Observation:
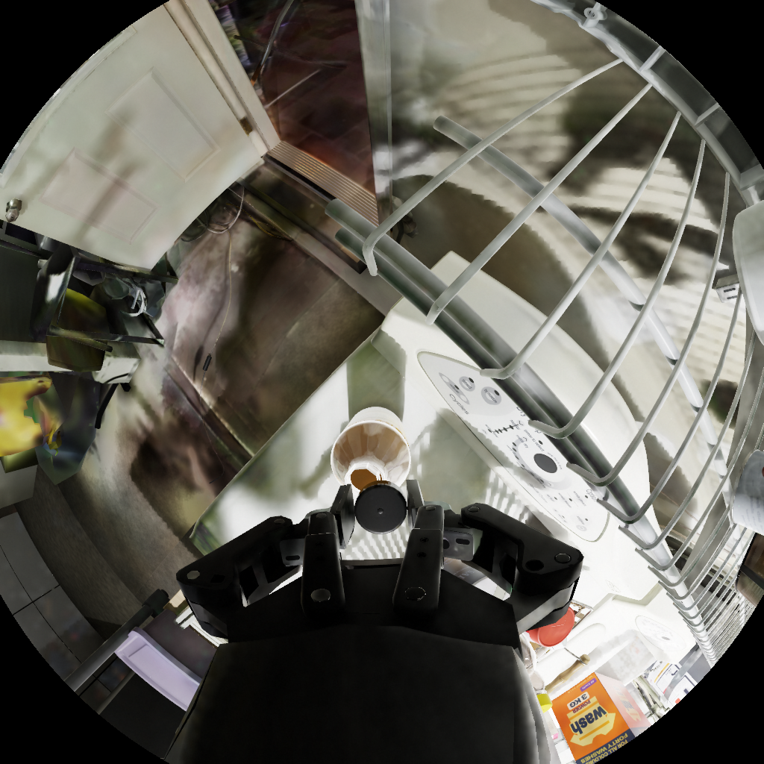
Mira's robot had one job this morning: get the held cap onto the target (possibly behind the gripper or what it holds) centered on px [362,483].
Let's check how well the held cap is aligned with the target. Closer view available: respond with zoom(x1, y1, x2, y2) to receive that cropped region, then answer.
zoom(320, 440, 460, 580)
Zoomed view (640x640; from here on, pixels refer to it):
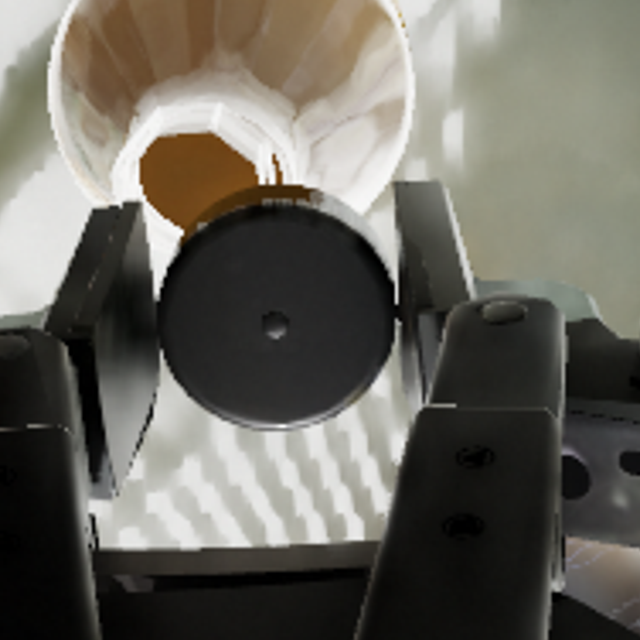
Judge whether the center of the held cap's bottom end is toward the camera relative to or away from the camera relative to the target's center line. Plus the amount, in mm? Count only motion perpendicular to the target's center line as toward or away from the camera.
0.5 mm away
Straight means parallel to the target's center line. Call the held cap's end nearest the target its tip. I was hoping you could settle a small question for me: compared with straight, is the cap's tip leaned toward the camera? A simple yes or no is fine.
No
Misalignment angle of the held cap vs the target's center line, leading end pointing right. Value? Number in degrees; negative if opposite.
3
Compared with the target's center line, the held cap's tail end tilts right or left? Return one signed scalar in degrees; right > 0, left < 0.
-3
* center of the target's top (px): [192, 197]
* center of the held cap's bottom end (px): [279, 295]
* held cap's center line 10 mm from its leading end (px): [274, 317]
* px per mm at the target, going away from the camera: 6.2
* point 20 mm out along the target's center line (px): [177, 250]
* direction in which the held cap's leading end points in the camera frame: [0.05, 0.14, 0.99]
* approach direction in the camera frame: [0.03, -0.03, 1.00]
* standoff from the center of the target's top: 27.3 mm
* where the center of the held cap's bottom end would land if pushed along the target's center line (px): [286, 217]
